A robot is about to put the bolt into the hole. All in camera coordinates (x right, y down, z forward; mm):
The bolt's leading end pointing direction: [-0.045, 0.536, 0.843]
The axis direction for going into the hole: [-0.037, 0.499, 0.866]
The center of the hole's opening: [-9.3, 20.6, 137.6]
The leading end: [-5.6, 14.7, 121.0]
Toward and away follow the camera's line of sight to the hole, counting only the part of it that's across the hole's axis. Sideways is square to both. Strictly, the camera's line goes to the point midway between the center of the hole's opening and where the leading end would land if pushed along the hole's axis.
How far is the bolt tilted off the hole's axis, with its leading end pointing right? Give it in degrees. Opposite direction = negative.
-0.6

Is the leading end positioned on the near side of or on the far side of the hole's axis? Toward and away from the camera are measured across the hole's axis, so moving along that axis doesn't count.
Near side

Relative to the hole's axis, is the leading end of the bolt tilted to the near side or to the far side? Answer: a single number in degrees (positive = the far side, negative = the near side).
-2.4

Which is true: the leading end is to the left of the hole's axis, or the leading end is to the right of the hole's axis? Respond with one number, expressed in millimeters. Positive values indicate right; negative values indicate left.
2.8
